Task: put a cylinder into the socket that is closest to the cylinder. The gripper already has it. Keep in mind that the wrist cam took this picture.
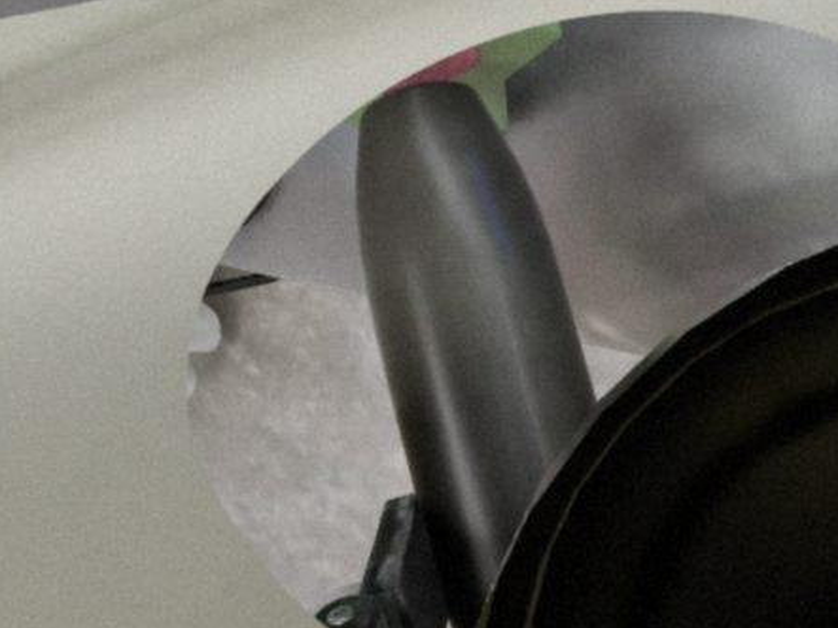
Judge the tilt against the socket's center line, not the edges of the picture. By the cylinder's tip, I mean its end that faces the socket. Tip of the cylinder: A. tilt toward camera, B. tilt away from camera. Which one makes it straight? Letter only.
A
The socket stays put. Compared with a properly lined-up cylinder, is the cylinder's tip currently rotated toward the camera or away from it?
The tip is rotated 3.8° away from the camera.
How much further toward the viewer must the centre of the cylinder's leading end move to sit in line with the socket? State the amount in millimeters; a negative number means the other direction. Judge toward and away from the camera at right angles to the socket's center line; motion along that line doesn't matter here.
1.9
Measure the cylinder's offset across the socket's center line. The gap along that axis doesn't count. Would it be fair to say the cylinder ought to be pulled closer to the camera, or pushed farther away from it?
pulled
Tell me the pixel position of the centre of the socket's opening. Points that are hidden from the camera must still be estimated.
[399, 67]
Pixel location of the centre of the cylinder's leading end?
[417, 102]
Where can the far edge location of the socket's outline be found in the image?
[402, 90]
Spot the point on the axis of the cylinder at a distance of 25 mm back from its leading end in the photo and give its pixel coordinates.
[445, 215]
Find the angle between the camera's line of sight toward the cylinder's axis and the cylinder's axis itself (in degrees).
70.0 deg
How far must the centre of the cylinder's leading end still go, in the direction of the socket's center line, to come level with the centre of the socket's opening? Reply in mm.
7.6 mm
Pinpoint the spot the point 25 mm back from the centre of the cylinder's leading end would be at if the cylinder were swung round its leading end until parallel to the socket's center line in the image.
[434, 219]
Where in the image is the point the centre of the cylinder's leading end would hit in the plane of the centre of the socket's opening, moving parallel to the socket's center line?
[412, 68]
